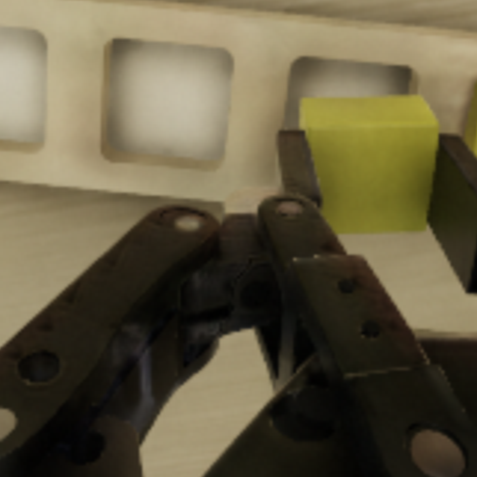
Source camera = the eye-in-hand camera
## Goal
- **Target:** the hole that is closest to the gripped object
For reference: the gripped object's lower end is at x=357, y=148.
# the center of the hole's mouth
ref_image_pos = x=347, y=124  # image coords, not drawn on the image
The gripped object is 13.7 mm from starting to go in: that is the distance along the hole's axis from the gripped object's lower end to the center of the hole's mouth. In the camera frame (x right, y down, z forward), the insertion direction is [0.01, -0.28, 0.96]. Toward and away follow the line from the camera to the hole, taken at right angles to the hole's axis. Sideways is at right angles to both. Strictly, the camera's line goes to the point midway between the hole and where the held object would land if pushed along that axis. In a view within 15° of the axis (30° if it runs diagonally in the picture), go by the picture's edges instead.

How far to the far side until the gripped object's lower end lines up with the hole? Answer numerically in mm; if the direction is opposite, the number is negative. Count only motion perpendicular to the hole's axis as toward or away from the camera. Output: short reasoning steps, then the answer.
Leading end at x=357, y=148, hole at x=347, y=124
Gap along the axis ≈ 13.7 mm
Pushed straight in, it lands at x=350, y=132
Its miss has a component of 9.2 px to the far side
Scale that way ≈ 3.4 px/mm
Offset = 9.2 / 3.4 = 2.7 mm
Answer: -2.7

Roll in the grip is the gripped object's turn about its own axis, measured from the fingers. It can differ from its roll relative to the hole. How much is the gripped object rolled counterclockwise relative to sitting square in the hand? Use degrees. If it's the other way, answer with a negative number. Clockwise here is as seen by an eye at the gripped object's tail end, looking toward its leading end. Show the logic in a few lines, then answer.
Across its leading end, its midline runs from x=298, y=149 to x=416, y=147
Square in the fingers, that would run from x=298, y=147 to x=416, y=149
So it's rolled about 2° counterclockwise
Answer: 2

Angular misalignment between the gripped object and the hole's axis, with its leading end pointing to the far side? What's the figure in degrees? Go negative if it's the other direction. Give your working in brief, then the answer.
If it were straight, the gripped object would be seen about 21° from end-on
It's seen about 30° from end-on
Its tail end leans 30 - 21 = 9° to the far side, so its leading end points to the near side
Answer: -9

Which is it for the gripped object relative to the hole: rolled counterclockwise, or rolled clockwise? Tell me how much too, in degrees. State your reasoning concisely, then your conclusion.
Across its leading end, its midline runs from x=298, y=149 to x=416, y=147
Matched to the hole, that would run from x=299, y=144 to x=415, y=153
So it's rolled about 6° counterclockwise
Answer: Counterclockwise, 6°

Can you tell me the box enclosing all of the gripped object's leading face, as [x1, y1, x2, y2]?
[297, 94, 422, 200]

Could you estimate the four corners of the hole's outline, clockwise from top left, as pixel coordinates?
x=291, y=54, x=421, y=67, x=400, y=190, x=276, y=178

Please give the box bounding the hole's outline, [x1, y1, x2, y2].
[276, 54, 421, 190]

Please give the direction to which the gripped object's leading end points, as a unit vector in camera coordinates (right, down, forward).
[-0.03, -0.42, 0.91]

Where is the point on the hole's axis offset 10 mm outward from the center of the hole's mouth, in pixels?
x=351, y=135

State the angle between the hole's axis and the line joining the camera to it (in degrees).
19°

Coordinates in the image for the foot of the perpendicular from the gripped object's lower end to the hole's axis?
x=353, y=139
